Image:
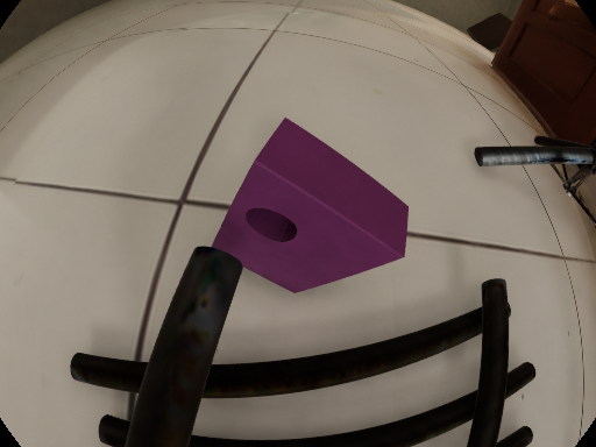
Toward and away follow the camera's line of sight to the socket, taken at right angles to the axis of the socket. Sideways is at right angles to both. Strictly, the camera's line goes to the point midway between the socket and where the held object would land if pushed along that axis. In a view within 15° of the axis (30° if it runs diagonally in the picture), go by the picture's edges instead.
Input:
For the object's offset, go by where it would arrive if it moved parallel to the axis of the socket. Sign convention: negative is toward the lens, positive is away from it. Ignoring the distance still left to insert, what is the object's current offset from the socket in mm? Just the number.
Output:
7.3

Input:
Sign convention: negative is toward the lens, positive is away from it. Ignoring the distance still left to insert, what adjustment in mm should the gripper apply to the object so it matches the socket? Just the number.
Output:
-7.3

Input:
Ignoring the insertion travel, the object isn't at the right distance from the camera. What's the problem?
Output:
It's too far from the camera.

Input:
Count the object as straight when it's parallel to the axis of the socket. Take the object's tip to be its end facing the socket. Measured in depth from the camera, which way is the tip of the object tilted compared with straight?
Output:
Away from the camera

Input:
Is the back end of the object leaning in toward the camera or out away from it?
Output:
toward

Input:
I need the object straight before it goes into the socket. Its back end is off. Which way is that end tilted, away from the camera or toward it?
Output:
Toward the camera.

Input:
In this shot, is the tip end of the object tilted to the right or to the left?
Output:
It's tilted to the left.

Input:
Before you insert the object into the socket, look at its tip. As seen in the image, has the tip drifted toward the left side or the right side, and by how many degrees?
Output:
The left side, 5 degrees

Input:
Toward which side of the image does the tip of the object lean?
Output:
Left

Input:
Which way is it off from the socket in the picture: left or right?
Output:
Left

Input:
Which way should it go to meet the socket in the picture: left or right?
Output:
Right

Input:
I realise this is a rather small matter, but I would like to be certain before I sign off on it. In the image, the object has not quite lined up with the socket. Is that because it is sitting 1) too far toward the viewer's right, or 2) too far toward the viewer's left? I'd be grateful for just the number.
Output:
2
